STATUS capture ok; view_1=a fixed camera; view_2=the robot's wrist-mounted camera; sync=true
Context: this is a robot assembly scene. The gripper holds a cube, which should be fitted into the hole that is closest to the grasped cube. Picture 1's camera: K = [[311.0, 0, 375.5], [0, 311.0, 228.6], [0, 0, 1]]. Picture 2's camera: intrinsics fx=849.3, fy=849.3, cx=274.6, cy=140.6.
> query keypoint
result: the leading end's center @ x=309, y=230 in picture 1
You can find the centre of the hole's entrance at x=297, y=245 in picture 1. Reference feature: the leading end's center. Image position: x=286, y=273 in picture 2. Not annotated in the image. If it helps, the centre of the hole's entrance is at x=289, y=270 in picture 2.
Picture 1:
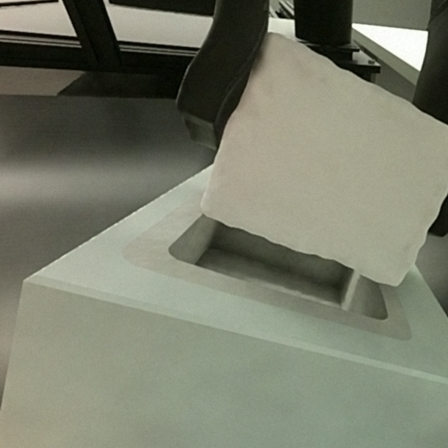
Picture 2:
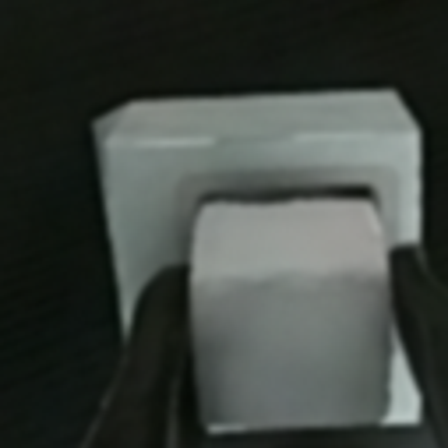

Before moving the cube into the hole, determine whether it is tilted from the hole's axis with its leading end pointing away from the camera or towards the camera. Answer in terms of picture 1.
Towards

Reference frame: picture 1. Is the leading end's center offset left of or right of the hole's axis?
Right

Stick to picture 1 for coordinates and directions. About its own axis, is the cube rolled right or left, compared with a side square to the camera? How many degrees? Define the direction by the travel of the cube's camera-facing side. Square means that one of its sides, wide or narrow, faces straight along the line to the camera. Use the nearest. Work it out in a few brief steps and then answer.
Across its leading end, its midline runs from x=222, y=196 to x=383, y=258
Square to the camera, that would run from x=226, y=194 to x=385, y=262
So it's rolled about 7° right
Final answer: Right, 7°

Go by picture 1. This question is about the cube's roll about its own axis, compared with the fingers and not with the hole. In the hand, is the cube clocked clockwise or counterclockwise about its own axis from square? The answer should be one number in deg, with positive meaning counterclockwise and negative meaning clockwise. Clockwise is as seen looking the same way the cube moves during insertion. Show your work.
Across its leading end, its midline runs from x=222, y=196 to x=383, y=258
Square in the fingers, that would run from x=220, y=198 to x=380, y=254
So it's rolled about 7° clockwise
Final answer: -7

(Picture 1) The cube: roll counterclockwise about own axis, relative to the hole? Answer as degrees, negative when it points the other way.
-1

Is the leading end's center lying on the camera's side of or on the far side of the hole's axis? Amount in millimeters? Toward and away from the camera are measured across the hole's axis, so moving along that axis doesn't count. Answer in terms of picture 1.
Camera's side, 1.7 mm

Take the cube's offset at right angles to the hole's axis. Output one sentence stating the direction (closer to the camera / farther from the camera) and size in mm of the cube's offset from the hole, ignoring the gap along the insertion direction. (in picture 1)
The cube is 1.7 mm closer to the camera.

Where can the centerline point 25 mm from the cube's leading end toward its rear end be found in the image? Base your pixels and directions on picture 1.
x=363, y=109

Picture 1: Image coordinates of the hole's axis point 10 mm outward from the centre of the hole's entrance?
x=316, y=203

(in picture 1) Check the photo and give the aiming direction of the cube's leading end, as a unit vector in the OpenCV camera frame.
[-0.43, 0.88, 0.19]

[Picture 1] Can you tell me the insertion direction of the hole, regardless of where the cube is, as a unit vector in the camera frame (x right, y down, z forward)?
[-0.44, 0.86, 0.26]

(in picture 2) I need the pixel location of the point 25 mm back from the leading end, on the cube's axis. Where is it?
x=288, y=346

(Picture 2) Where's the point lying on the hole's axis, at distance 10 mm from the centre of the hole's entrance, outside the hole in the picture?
x=291, y=293

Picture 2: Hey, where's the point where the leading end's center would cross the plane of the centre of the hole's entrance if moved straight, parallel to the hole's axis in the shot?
x=285, y=262

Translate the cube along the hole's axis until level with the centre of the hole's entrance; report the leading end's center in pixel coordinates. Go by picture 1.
x=300, y=250
